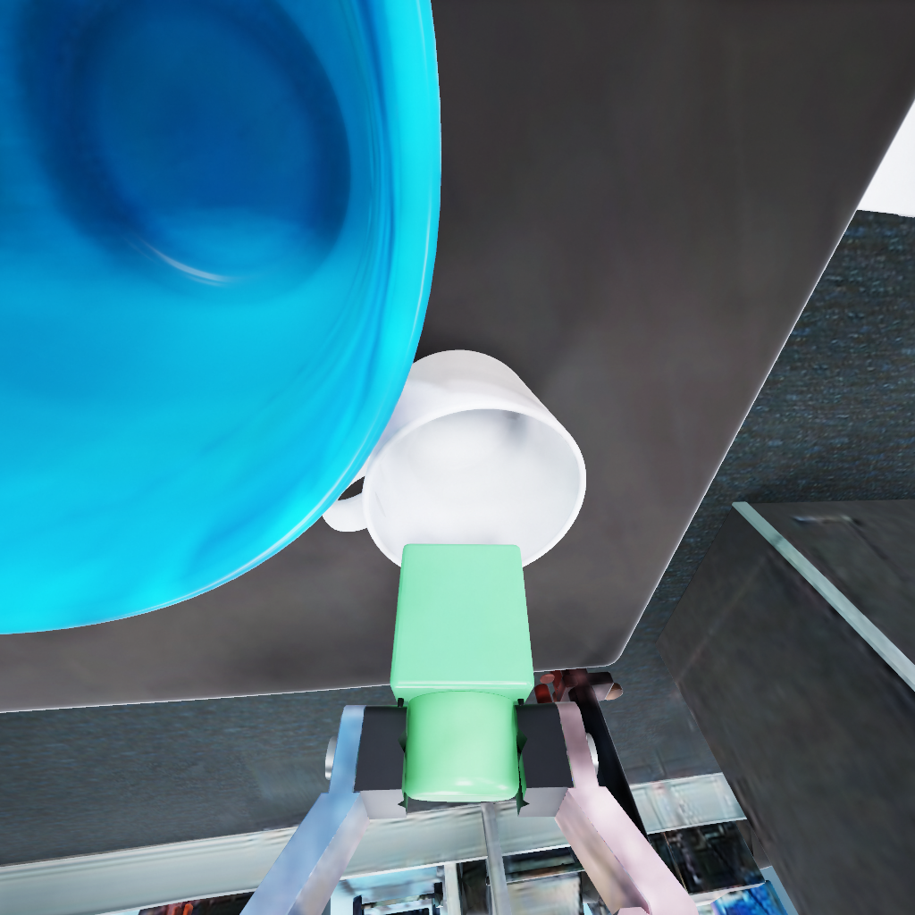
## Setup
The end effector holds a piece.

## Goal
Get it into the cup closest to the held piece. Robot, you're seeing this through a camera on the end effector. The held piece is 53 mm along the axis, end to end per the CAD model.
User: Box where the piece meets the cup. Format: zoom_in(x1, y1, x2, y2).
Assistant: zoom_in(180, 300, 730, 850)
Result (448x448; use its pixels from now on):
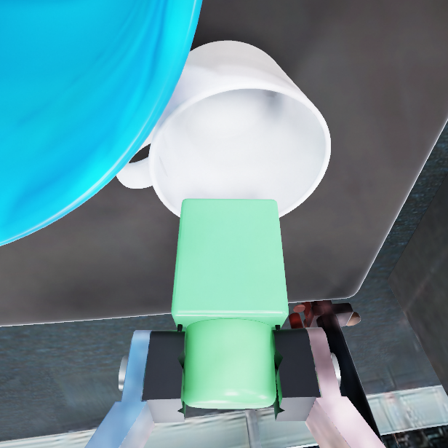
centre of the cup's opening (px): (240, 165)
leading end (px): (228, 219)
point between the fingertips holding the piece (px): (228, 337)
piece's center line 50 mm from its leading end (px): (229, 392)
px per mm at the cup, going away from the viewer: 2.2
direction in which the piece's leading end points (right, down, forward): [0.00, -0.76, 0.66]
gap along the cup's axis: 5.5 mm
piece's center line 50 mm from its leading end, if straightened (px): (255, 377)
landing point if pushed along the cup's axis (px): (226, 208)
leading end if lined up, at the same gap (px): (243, 176)
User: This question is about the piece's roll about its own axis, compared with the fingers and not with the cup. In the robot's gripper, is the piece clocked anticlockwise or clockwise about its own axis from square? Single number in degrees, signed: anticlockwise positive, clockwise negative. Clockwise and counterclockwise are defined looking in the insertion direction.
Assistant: 0
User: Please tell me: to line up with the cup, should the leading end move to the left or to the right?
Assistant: right
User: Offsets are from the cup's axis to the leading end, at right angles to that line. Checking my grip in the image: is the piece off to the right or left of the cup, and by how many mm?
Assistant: Left, 7.9 mm
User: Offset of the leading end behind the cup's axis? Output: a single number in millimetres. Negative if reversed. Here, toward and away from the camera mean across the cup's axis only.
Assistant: 19.1
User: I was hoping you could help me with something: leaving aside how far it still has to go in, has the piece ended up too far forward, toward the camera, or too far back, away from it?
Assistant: back
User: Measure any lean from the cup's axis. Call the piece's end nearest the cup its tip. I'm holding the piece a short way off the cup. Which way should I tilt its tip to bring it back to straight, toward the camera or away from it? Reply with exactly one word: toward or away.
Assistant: away
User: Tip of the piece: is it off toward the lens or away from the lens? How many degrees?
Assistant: Toward the lens, 13°
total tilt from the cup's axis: 16 deg
